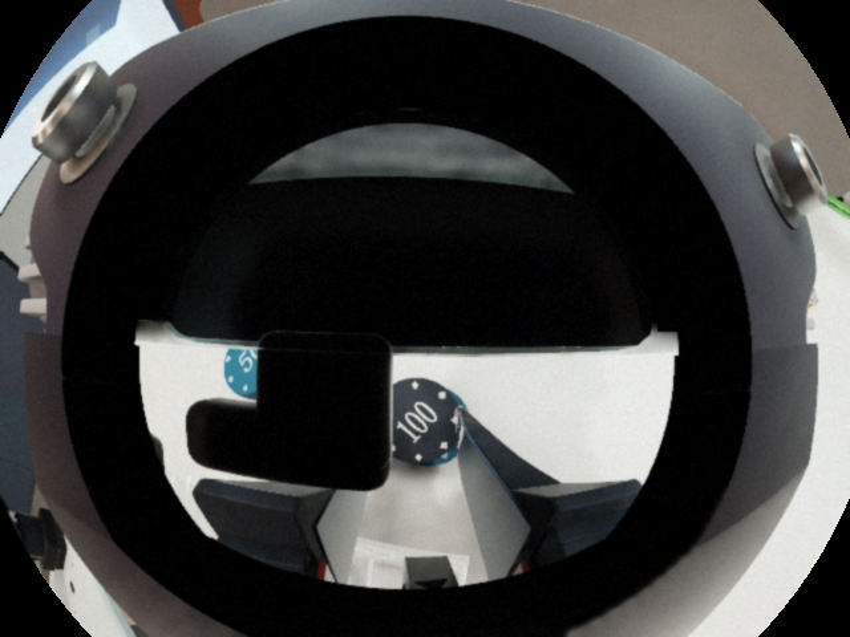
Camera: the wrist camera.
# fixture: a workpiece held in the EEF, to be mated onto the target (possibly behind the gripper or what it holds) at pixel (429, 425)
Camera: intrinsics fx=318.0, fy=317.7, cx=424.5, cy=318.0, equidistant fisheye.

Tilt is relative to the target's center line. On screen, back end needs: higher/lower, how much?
Higher, 24°
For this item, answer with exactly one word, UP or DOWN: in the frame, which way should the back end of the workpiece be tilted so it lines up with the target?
UP
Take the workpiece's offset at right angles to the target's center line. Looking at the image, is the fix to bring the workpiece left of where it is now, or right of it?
The fix is to bring it right.
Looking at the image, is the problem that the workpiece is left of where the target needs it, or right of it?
It's left of it.
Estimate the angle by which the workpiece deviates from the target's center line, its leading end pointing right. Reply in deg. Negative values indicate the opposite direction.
-15
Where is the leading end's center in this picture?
(416, 420)
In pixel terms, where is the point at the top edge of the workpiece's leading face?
(417, 377)
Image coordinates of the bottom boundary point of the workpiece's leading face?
(415, 461)
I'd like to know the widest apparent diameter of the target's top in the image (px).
82
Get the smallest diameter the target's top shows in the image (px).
78
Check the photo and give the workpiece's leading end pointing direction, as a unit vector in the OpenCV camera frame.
[-0.06, 0.10, 0.99]
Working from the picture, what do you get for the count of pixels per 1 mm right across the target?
2.1
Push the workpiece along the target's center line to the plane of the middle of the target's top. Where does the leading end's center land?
(421, 424)
